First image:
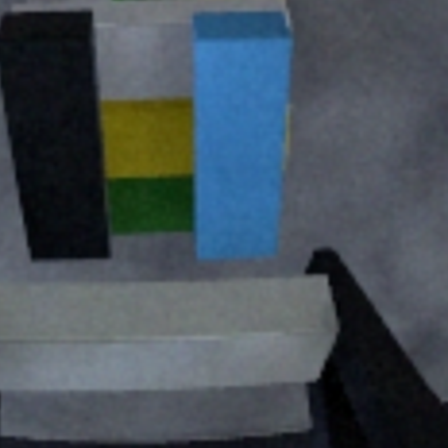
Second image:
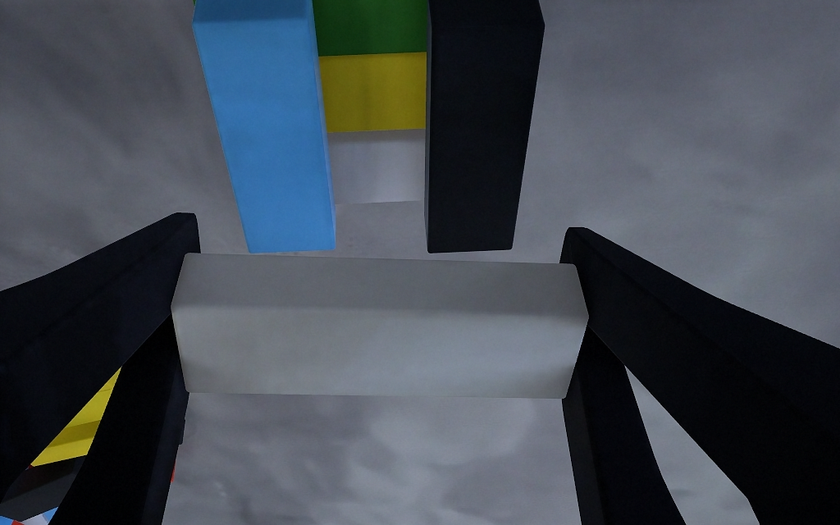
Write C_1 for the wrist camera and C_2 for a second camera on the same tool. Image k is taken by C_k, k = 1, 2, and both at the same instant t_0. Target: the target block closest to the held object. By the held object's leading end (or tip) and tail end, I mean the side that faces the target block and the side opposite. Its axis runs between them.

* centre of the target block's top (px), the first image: [148, 145]
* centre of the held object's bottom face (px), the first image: [155, 308]
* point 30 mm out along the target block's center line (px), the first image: [152, 254]
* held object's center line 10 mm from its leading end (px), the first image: [160, 365]
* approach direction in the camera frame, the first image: [-0.08, -0.53, 0.85]
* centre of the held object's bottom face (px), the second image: [381, 301]
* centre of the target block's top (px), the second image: [374, 95]
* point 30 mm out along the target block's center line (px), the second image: [380, 231]
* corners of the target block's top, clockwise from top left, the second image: [317, 56], [427, 53], [425, 131], [325, 134]
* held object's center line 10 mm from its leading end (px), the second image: [381, 355]
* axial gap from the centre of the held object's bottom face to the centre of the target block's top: 42.3 mm
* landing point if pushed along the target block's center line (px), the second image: [373, 97]
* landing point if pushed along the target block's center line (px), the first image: [150, 144]
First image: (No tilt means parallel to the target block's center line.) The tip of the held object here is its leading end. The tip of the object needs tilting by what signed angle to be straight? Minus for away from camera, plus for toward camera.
-10°
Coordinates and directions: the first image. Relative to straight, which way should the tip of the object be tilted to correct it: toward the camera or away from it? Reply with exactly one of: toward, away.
away
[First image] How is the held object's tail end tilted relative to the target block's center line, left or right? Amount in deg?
2° right
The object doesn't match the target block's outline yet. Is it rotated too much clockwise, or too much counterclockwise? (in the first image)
It's rotated too much clockwise.
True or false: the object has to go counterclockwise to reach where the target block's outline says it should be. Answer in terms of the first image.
True.
